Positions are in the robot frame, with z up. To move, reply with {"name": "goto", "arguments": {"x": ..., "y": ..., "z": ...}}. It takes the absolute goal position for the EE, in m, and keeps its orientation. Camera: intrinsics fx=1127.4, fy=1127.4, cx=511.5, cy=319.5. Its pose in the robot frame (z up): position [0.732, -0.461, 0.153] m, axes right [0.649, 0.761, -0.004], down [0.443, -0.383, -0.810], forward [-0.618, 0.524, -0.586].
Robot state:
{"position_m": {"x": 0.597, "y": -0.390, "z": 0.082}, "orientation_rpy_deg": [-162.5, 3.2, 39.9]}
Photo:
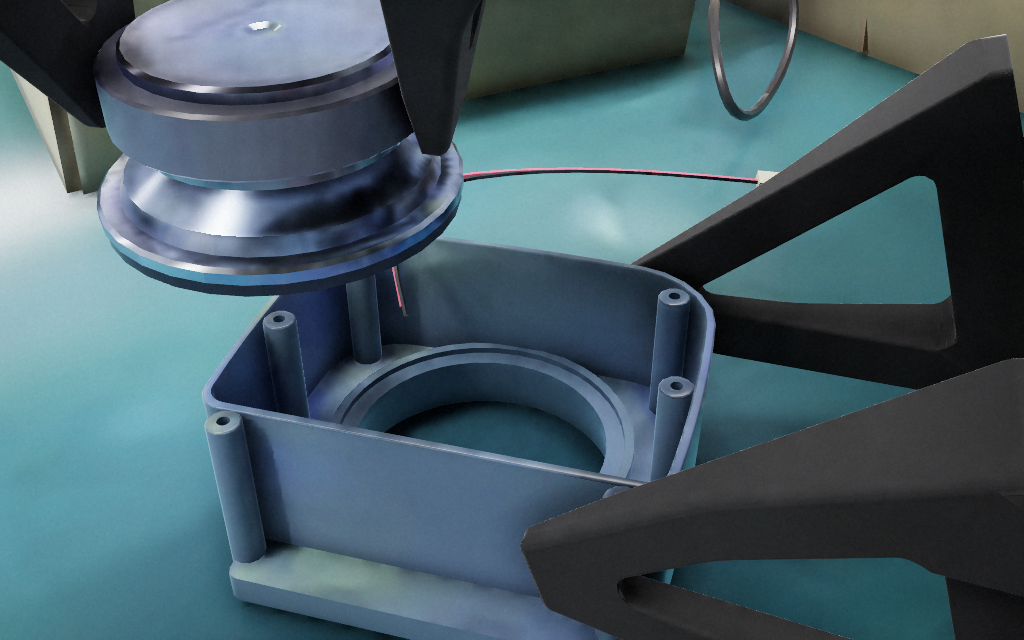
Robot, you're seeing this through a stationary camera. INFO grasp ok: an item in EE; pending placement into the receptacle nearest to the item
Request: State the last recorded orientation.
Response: [-162.5, 3.2, 39.9]
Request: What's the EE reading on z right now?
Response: 0.082
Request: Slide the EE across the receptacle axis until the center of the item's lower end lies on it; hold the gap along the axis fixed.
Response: {"name": "goto", "arguments": {"x": 0.607, "y": -0.363, "z": 0.082}}
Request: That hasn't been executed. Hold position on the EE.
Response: {"name": "goto", "arguments": {"x": 0.597, "y": -0.390, "z": 0.082}}
